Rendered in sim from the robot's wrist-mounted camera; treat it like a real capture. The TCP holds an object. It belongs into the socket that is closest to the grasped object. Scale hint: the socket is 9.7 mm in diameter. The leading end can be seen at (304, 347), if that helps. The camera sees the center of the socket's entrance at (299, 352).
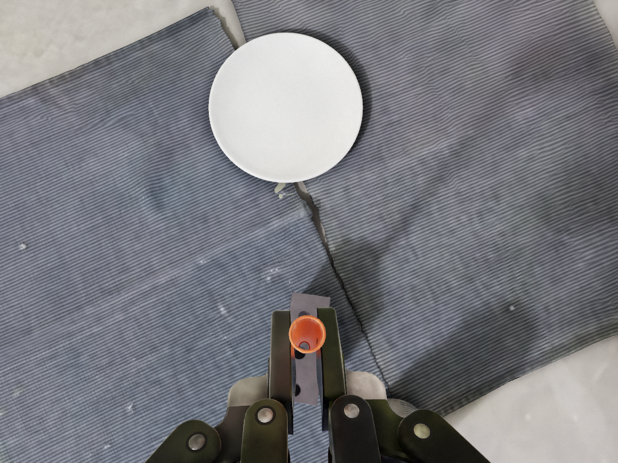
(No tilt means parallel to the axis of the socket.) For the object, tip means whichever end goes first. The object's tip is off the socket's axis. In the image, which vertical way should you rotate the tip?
Down

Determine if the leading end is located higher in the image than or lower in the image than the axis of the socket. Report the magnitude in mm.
higher, 2.7 mm

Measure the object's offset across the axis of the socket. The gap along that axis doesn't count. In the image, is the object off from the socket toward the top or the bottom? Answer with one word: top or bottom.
top
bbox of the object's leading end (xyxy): [298, 341, 310, 353]
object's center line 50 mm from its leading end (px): (304, 346)
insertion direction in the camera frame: [-0.02, 0.36, 0.93]
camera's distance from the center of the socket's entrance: 33.9 cm
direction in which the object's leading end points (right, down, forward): [-0.01, 0.26, 0.96]
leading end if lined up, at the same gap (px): (299, 351)
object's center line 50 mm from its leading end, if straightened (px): (305, 337)
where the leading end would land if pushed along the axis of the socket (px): (304, 348)
